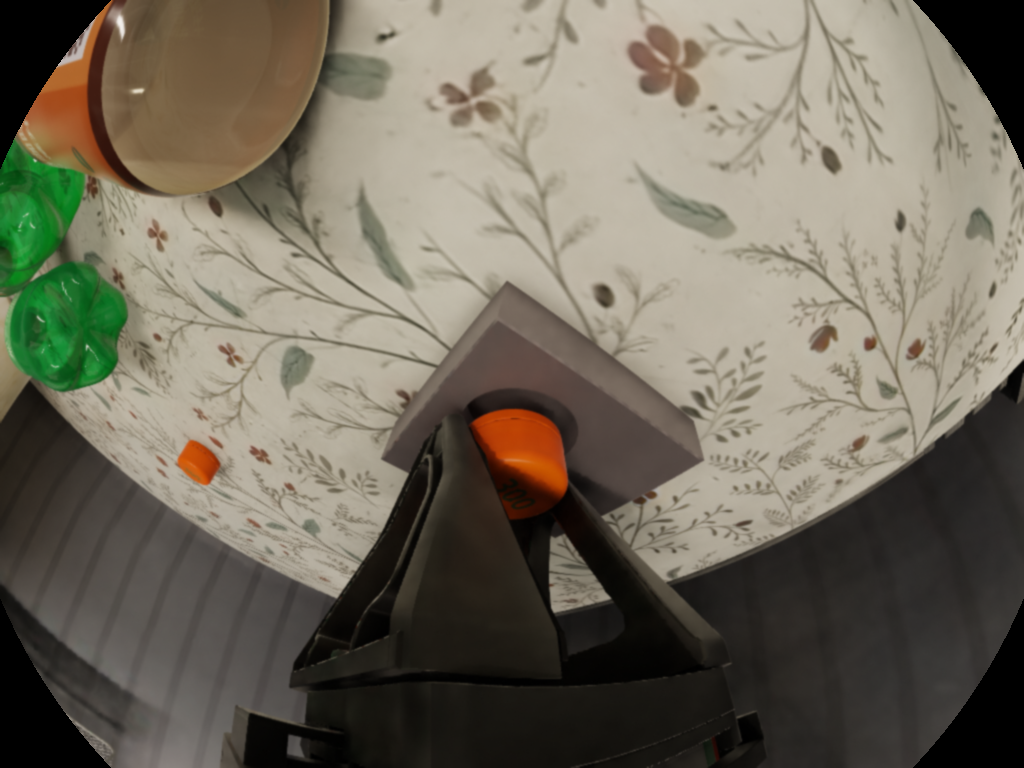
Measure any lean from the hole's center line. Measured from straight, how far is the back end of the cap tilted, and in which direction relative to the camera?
5°, toward the camera
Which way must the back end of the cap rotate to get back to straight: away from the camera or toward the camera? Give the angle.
Away from the camera, 5°
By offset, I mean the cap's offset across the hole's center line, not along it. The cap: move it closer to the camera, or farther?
Closer
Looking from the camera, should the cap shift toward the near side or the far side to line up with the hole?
Near side
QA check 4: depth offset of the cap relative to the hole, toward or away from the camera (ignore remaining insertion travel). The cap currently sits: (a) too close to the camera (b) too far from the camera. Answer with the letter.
b
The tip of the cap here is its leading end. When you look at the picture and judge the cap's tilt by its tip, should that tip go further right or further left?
The tip should go further right.
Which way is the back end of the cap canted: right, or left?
It's canted right.
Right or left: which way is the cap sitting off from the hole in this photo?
left
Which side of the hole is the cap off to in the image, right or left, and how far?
Left, 1.7 mm
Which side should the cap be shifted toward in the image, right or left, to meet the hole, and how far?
Right, 1.7 mm
